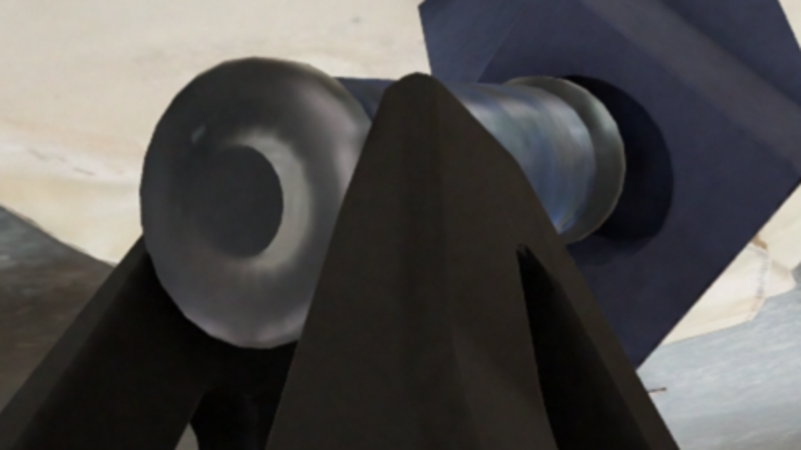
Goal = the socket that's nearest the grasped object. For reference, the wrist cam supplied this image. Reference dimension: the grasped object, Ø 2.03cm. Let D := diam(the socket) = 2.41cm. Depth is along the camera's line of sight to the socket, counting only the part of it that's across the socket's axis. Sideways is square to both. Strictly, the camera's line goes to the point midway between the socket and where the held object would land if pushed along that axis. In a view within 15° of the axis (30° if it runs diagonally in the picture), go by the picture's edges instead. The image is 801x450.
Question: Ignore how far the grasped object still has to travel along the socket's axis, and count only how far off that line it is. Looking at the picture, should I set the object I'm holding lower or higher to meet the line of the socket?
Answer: lower
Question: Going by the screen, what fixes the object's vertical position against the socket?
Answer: Bring it lower
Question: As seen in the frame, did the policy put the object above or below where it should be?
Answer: Above
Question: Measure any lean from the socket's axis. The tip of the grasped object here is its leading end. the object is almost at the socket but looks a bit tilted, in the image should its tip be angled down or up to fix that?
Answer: its tip should be angled up.
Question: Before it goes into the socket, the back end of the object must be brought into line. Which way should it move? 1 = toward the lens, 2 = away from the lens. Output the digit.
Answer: 2
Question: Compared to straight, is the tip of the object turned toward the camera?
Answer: No
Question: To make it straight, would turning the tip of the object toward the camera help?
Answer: Yes
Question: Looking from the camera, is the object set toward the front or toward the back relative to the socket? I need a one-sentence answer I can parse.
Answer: It is set toward the back.
